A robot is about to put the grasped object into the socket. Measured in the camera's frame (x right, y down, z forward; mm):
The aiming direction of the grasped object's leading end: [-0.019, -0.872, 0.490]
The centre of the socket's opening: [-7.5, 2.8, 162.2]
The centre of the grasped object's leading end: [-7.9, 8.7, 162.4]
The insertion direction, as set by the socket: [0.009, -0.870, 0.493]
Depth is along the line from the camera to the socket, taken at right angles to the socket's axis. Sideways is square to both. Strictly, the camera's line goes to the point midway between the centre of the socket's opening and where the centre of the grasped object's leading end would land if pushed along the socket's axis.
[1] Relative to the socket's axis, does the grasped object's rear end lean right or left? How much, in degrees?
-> 2° right
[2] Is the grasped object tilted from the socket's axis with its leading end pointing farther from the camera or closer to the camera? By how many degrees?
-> 0°
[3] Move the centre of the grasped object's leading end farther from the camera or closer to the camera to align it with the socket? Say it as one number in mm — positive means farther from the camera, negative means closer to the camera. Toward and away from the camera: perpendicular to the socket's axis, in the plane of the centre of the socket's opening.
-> -3.1
